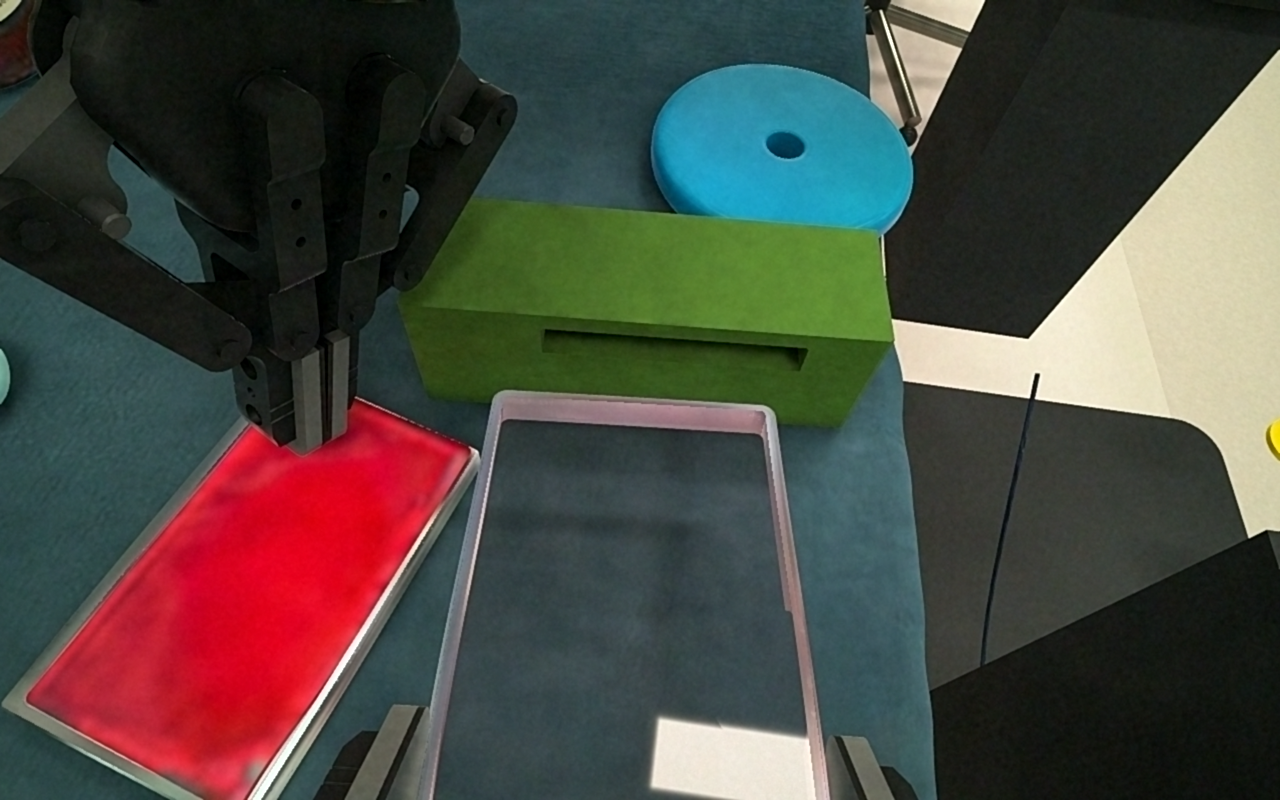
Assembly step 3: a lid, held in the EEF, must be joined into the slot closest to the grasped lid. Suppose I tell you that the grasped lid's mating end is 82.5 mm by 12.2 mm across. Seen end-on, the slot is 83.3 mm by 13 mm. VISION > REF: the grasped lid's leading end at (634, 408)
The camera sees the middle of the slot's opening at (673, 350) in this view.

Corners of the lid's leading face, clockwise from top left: (497, 386), (771, 402), (763, 429), (500, 414)
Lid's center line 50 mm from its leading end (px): (630, 555)
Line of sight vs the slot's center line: 55°
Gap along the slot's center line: 22.1 mm
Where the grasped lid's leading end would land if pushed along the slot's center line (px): (637, 347)
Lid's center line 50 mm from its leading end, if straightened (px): (625, 571)
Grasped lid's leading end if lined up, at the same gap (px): (672, 411)
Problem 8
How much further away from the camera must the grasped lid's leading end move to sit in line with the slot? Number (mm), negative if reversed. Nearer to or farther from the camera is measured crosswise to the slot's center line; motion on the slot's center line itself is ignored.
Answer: 0.7
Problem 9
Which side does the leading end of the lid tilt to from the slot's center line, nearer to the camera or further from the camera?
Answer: Further
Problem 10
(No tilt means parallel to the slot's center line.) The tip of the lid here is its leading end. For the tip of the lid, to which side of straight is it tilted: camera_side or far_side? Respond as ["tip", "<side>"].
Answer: ["tip", "far_side"]
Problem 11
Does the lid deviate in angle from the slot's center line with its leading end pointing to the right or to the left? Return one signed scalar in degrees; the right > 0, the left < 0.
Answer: -1
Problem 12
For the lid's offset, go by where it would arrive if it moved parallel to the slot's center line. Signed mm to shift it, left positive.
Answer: -11.4 mm
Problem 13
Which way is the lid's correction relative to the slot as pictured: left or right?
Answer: Right
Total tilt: 11°
